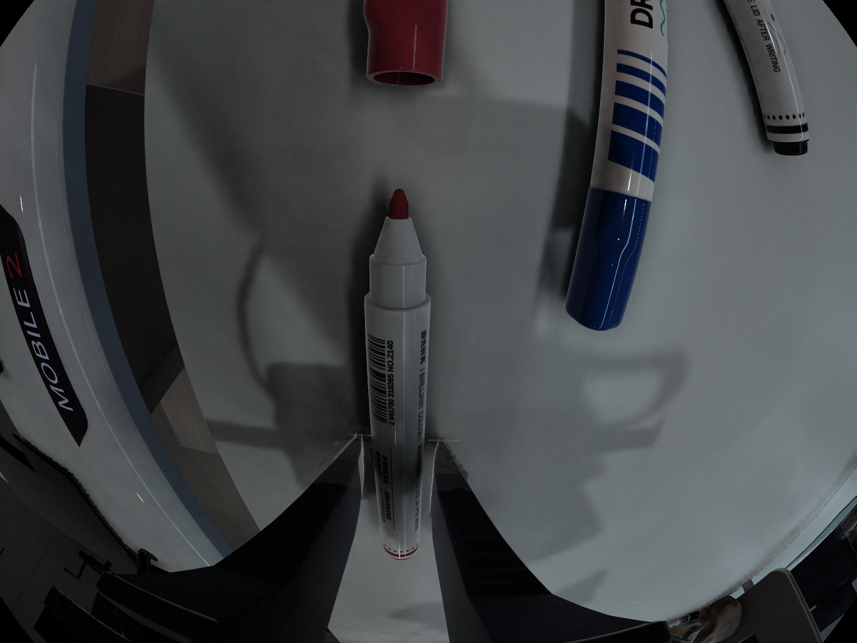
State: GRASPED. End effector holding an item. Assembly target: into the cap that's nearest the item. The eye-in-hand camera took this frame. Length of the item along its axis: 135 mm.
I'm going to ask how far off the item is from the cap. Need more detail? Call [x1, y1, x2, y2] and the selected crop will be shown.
[240, 50, 570, 380]
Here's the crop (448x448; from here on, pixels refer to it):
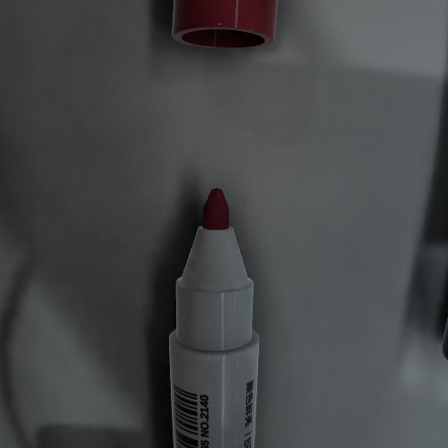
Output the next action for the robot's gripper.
It's lined up and straight, so guide it straight in.
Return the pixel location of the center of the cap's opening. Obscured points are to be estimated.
(223, 39)
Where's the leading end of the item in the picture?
(216, 187)
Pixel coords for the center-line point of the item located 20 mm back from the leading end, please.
(214, 315)
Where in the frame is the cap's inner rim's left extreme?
(181, 37)
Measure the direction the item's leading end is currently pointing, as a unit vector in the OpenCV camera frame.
[0.04, -0.90, -0.44]
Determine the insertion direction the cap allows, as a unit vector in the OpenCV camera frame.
[0.06, -0.90, -0.44]
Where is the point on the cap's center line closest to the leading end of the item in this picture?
(214, 186)
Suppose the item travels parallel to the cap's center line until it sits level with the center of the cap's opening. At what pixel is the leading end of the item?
(225, 36)
